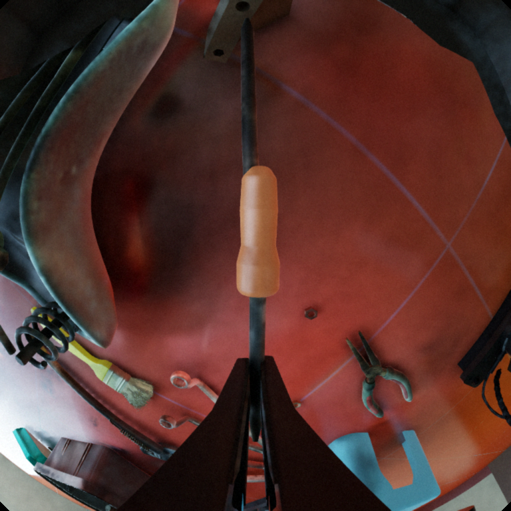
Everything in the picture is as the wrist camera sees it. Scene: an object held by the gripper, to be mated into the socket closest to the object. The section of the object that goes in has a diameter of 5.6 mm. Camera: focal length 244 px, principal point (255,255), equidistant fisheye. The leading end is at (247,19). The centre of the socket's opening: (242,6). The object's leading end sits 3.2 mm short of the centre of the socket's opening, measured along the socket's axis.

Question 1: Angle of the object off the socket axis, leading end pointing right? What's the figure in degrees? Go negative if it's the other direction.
0
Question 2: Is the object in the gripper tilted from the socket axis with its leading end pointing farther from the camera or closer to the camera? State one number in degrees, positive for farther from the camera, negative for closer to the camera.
-8
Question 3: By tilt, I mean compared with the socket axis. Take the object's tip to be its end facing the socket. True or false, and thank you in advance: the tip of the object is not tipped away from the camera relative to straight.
True
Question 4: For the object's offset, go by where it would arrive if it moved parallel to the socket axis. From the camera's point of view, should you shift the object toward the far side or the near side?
The near side
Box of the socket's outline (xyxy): [235, 1, 249, 11]
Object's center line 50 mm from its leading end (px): (246,104)
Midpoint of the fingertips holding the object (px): (255,365)
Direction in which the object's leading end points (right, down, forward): [-0.01, -0.99, -0.11]
